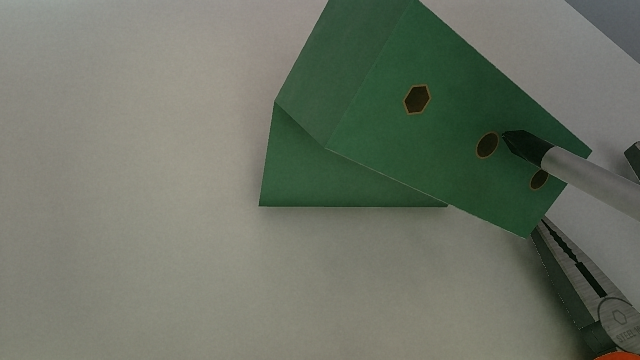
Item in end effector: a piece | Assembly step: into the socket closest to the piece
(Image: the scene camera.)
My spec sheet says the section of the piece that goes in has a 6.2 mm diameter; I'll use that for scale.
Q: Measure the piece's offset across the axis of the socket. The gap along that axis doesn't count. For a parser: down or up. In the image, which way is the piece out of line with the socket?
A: up
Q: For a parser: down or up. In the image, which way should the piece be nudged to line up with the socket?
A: down
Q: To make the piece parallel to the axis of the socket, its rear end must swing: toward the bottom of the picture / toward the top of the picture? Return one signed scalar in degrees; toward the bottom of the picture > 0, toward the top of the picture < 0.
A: -1
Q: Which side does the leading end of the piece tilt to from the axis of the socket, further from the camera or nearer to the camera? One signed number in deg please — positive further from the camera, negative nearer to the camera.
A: 0
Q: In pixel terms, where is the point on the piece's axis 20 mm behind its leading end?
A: (571, 169)
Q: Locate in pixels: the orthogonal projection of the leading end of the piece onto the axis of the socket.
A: (495, 149)
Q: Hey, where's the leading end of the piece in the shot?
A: (504, 134)
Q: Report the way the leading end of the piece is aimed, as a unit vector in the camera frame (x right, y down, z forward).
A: [-0.40, -0.47, 0.79]
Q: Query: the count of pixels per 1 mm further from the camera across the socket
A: 2.4
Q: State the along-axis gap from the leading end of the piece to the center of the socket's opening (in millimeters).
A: 3.0
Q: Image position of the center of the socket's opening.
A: (487, 145)
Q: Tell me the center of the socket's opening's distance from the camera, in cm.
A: 12.2 cm
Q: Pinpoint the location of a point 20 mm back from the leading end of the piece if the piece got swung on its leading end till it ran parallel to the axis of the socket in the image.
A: (572, 168)
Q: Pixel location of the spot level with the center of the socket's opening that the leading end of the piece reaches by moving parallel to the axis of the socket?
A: (495, 130)
